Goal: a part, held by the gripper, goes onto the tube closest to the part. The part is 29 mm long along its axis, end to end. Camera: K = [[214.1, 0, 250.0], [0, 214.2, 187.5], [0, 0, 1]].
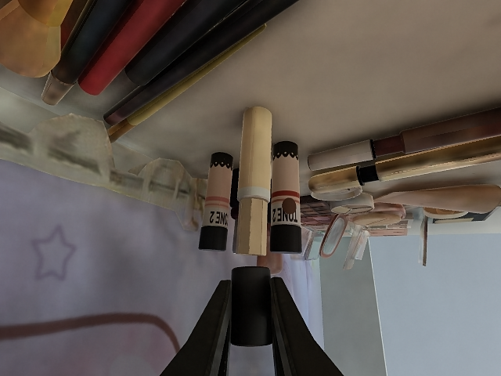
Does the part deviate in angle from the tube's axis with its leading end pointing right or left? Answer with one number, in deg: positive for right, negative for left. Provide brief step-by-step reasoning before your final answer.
Leading end at (250,268)
20 mm back along its center line: (251,317)
If it were straight, that would be at (248,316)
The difference has a component of 2.9 px right
At about 2.27 px/mm, that's 2.9 / 2.27 = 1.3 mm
Its back end leans asin(1.3 / 20) = 4° that way, so its leading end points left
=> -4
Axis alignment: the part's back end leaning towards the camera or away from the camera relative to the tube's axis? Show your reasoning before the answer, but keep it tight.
Leading end at (250,268)
20 mm back along its center line: (251,317)
If it were straight, that would be at (248,316)
The difference has a component of 1.3 px towards the camera
At about 0.5 px/mm, that's 1.3 / 0.5 = 2.6 mm
Its back end leans asin(2.6 / 20) = 7° that way, so its leading end points away from the camera
=> towards
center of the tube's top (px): (250,254)
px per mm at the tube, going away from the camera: 0.1
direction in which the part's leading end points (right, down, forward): [-0.01, -0.89, 0.46]
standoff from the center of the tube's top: 6.1 mm
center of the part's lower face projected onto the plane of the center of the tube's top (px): (251,255)
